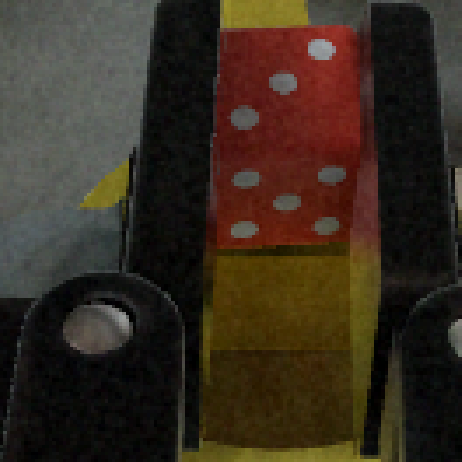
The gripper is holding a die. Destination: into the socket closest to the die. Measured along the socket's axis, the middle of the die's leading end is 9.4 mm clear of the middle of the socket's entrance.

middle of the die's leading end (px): (276, 185)
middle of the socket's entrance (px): (273, 268)
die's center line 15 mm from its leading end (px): (283, 87)
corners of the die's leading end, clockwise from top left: (194, 126), (346, 120), (364, 247), (202, 255)
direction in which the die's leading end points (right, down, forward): [-0.05, 0.72, 0.69]
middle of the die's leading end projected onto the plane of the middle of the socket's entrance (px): (273, 250)
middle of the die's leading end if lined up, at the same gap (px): (277, 202)
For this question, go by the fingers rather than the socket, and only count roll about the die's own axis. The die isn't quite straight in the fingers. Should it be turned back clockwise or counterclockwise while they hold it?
It should be turned back clockwise, 6 degrees.
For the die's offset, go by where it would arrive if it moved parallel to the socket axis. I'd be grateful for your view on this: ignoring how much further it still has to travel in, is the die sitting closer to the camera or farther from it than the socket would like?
farther
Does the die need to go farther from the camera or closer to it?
Closer to the camera, by 2.3 mm.
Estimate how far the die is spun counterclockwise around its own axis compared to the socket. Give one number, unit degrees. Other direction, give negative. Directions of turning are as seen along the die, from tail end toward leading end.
2
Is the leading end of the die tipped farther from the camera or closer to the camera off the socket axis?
farther
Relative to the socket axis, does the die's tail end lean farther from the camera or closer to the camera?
closer
